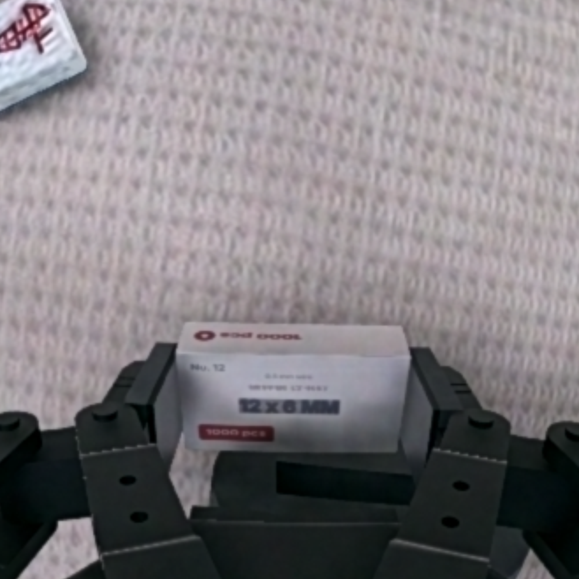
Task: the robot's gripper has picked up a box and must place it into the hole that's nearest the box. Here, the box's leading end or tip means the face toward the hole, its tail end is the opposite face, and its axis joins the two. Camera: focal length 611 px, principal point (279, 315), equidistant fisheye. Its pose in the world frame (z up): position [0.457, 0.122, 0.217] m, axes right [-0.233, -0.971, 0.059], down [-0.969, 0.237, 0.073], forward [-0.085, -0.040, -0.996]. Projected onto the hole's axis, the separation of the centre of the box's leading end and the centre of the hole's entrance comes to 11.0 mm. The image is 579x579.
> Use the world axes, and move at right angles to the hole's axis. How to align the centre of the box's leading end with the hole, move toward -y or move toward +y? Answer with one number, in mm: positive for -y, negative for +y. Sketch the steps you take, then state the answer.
Move to the right ≈ 26.1 mm, along [-0.41, -0.89, 0.21]
Move away from the viewer ≈ 1.4 mm, along [0.14, -0.29, -0.95]
y: 26.1 × -0.89 + 1.4 × -0.29 = -23.6 mm
So: 23.6
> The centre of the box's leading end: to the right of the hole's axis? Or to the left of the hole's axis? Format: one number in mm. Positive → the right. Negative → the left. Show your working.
Leading end at (290, 434), hole at (377, 486)
Gap along the axis ≈ 11.0 mm
Pushed straight in, it lands at (284, 468)
Its miss has a component of 94.9 px to the left
Scale that way ≈ 3.63 px/mm
Offset = 94.9 / 3.63 = 26.1 mm
So: -26.1
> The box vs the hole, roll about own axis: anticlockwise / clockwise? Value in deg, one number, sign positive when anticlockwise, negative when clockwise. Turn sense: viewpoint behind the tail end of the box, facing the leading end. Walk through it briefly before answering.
Across its leading end, its midline runs from (188, 431) to (393, 435)
Matched to the hole, that would run from (188, 433) to (392, 433)
So it's rolled about 1° clockwise
So: -1
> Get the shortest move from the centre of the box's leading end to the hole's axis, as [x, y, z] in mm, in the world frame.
[-10.6, -23.6, 4.2]
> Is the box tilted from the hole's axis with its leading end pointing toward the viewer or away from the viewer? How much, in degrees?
away, 12°
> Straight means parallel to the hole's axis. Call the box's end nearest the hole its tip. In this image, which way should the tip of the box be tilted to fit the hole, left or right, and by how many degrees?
Left, 6 degrees
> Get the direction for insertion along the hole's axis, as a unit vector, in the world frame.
[-0.90, 0.36, -0.25]
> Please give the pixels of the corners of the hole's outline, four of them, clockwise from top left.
(275, 460), (463, 478), (479, 510), (276, 493)
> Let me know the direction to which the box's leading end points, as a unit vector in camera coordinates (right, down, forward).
[-0.01, 0.88, 0.47]
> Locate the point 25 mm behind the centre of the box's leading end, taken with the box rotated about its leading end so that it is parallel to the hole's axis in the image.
(306, 348)
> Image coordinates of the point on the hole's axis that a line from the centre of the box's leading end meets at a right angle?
(386, 453)
